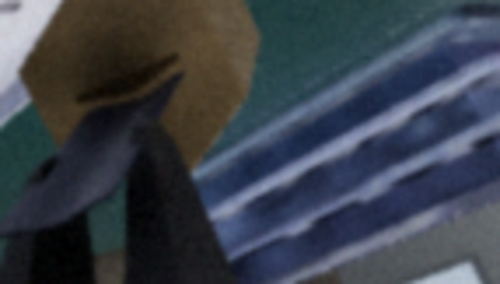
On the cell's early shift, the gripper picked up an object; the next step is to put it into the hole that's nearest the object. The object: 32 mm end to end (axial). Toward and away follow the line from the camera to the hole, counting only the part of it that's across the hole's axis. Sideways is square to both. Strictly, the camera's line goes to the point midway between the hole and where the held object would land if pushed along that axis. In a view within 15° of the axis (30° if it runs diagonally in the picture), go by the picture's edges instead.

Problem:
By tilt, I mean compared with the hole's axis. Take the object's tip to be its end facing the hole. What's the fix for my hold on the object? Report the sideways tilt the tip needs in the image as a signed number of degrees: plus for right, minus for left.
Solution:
-2°

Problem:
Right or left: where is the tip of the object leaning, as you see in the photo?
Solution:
right

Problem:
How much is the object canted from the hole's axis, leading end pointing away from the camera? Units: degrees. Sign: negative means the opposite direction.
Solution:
-5

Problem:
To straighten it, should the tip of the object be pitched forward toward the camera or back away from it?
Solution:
The tip should be pitched back away from the camera.

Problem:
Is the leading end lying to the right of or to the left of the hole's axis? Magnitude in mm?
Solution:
right, 1.8 mm

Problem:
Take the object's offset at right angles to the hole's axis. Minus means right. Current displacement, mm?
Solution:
-1.8 mm
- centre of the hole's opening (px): [129, 84]
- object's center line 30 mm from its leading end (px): [58, 214]
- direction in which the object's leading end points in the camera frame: [0.20, -0.26, 0.95]
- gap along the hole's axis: 2.1 mm
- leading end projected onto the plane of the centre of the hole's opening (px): [141, 89]
